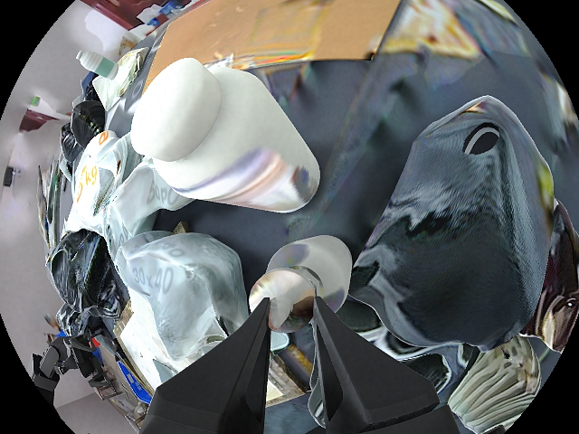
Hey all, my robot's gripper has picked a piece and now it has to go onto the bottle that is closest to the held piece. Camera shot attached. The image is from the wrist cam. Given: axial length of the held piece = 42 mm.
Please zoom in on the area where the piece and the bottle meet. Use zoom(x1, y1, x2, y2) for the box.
zoom(190, 230, 330, 370)
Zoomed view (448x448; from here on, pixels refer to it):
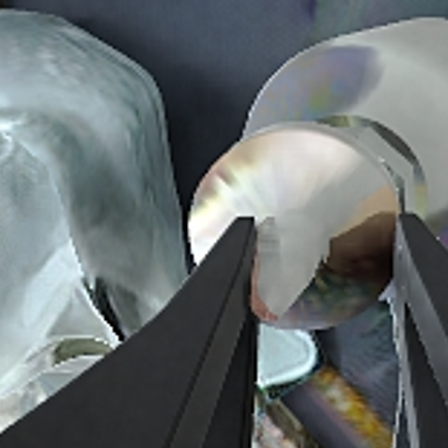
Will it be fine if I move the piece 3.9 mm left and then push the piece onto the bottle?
Not yet. That move goes the wrong way. Swing the piece's tail end 13° left, pivoting on its leading end. Shift the piece 3.9 mm right. Then guide it straight on.
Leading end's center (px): (302, 215)
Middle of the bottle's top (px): (332, 209)
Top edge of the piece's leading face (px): (302, 120)
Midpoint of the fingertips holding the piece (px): (326, 242)
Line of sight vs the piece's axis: 19°
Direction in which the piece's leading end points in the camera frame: [0.09, 0.07, 0.99]
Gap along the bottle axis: 6.9 mm
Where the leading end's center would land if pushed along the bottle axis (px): (313, 204)
